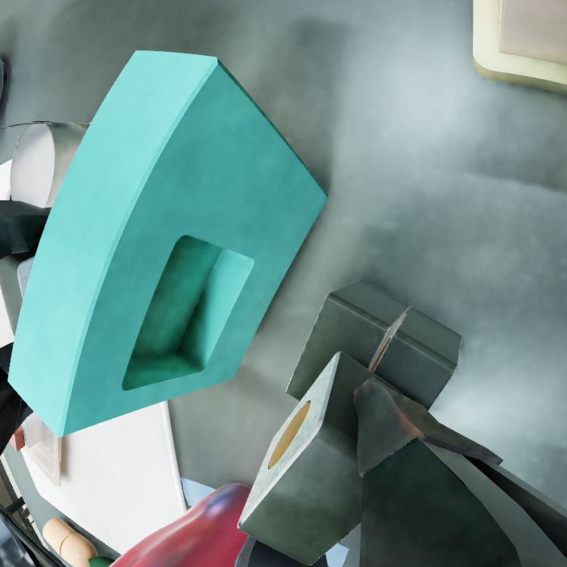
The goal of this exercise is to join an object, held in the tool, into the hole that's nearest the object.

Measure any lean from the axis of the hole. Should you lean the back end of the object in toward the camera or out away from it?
toward
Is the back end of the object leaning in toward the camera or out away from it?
away
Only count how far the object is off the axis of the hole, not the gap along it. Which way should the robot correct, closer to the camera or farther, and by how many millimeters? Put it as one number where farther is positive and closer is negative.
+1 mm
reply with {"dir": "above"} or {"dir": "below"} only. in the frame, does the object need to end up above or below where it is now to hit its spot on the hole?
{"dir": "above"}
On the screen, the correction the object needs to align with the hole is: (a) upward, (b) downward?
(a) upward
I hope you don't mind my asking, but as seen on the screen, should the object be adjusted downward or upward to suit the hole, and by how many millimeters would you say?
Upward, 12 mm
